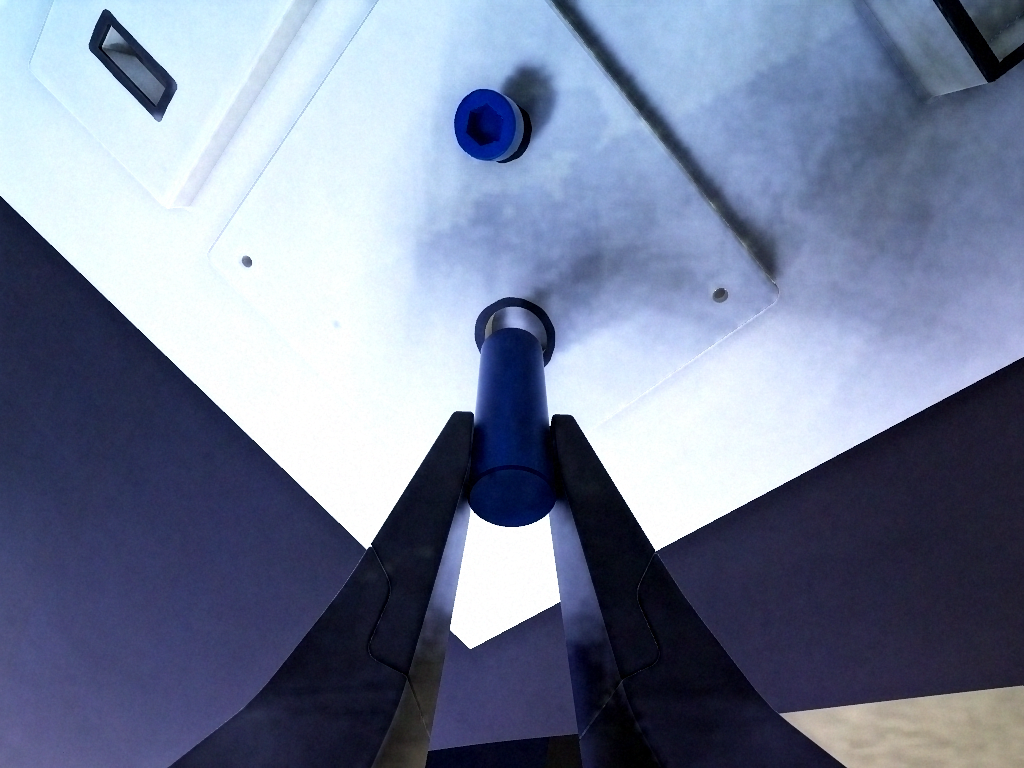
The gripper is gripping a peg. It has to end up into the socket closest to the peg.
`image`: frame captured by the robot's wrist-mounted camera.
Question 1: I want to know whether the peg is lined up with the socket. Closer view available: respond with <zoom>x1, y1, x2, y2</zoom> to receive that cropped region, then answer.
<zoom>320, 260, 590, 530</zoom>
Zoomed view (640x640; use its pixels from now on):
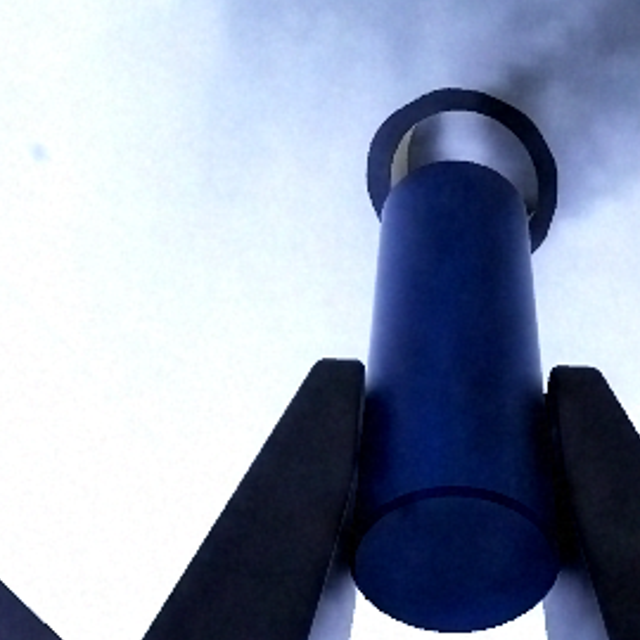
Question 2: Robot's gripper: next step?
Tilt the peg's tail end 12° left and 12° toward the top of the picture, pivoting on its leading end. Move the peg 0.3 cm toward the top of the picture. Then slide it straight in.
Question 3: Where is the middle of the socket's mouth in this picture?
(462, 185)
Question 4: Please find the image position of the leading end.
(454, 222)
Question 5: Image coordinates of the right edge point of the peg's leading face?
(527, 219)
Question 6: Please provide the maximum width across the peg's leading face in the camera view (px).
147 px
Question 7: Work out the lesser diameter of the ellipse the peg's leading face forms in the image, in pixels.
125 px
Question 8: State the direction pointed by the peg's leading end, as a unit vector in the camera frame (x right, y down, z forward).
[0.01, -0.57, 0.82]
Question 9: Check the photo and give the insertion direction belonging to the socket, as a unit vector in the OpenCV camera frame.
[0.22, -0.37, 0.90]
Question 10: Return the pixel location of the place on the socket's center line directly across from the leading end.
(452, 199)
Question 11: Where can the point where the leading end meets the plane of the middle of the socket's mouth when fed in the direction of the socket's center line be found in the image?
(464, 207)
